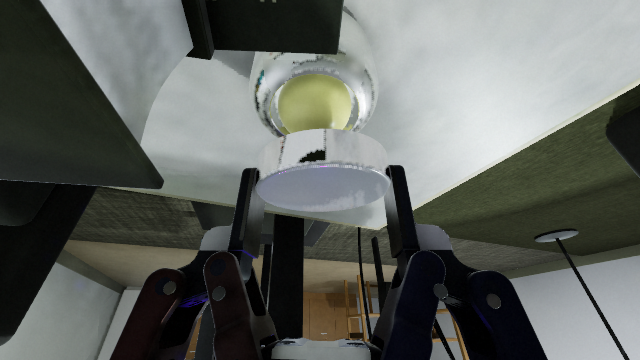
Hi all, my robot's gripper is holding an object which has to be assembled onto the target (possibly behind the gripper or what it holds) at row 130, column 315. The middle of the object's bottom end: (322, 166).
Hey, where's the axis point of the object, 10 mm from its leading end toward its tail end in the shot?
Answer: (323, 184)
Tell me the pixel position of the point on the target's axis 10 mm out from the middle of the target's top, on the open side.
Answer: (315, 144)
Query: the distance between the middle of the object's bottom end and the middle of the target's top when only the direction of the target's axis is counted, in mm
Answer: 21.1
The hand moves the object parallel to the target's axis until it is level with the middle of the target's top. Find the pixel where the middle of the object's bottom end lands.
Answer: (321, 135)
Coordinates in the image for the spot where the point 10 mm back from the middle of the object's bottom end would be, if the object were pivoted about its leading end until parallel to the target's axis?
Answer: (323, 183)
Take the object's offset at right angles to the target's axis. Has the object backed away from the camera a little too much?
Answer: Yes
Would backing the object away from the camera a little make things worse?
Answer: Yes
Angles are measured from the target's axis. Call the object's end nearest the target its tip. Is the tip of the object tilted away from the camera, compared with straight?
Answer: No
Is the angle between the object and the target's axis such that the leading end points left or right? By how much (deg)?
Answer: 0°
